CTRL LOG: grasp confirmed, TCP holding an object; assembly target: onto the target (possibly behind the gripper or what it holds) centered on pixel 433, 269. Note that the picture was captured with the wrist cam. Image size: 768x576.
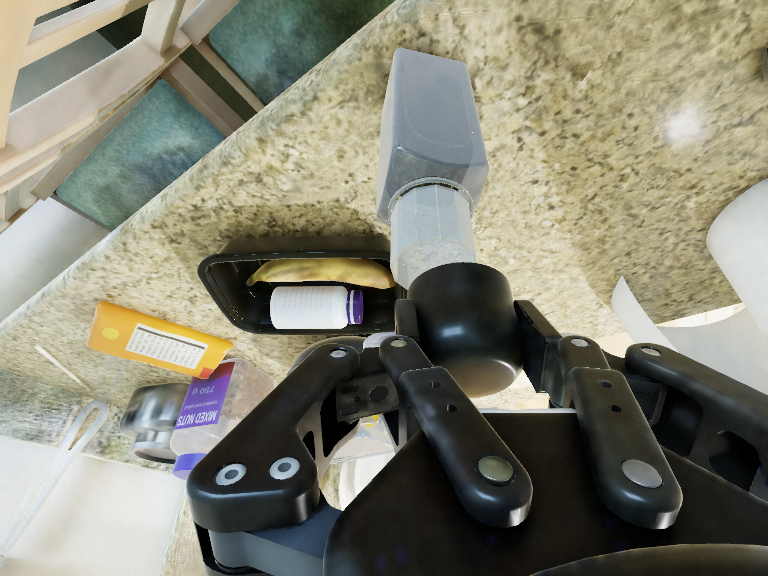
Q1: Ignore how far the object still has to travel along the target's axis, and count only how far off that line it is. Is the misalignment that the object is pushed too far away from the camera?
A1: Yes
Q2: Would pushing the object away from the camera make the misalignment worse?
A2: Yes
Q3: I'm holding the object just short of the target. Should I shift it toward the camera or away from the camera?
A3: I should shift it toward the camera.
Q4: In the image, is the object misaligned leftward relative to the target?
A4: No
